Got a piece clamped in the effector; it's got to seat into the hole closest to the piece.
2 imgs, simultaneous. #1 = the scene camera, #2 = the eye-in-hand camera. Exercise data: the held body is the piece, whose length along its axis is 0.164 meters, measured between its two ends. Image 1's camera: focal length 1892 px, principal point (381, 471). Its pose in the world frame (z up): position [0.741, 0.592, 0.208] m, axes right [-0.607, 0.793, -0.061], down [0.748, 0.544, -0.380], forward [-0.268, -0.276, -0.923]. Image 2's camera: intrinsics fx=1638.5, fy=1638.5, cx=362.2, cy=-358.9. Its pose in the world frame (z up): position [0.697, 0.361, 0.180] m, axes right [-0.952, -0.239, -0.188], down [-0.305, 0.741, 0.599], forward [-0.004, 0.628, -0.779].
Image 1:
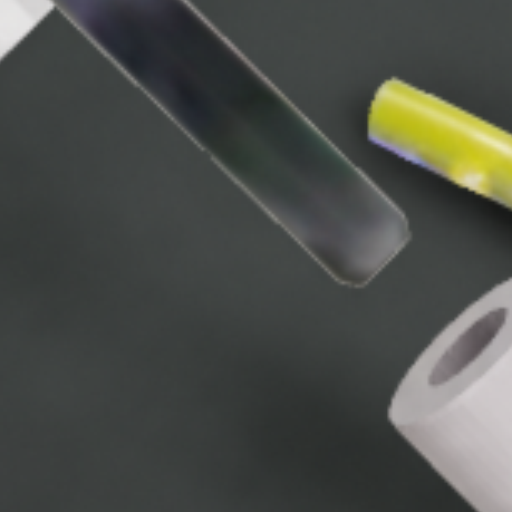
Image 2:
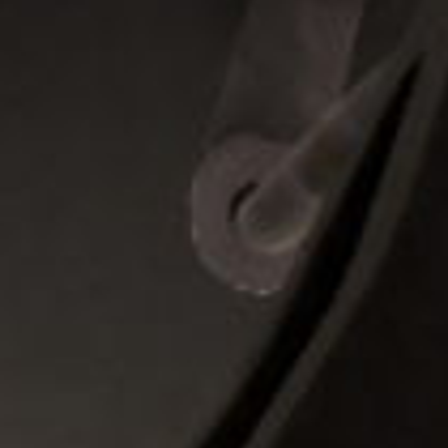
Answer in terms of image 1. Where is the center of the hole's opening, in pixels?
(467, 346)

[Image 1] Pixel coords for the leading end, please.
(385, 262)

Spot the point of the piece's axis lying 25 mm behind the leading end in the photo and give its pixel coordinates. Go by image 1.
(167, 49)

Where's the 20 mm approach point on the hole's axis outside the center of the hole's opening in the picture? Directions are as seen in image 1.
(304, 176)

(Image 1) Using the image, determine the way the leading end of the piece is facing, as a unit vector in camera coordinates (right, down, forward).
[0.72, 0.70, 0.03]

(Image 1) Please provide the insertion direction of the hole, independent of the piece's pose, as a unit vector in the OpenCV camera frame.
[0.68, 0.67, 0.29]

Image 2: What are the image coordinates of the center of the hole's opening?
(264, 215)

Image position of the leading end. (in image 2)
(264, 226)

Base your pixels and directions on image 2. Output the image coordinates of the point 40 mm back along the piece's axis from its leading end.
(338, 159)

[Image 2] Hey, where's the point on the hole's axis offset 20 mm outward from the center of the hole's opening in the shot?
(272, 227)

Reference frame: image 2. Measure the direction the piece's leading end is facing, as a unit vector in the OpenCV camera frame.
[-0.23, 0.47, 0.85]

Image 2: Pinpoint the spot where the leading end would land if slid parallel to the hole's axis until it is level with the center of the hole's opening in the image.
(260, 219)

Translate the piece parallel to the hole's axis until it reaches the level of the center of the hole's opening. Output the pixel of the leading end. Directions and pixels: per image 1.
(468, 348)

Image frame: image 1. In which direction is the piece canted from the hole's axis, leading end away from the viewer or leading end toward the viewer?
Toward

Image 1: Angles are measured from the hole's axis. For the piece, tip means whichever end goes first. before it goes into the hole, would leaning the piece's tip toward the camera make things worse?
yes

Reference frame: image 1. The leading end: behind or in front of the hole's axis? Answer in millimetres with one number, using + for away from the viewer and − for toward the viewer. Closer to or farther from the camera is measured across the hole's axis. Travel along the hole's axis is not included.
-0.7

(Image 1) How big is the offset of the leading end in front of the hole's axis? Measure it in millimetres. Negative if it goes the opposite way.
+0.7

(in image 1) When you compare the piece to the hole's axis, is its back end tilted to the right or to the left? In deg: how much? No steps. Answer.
Left, 2°

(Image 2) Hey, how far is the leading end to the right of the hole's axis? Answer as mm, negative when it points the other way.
-0.4
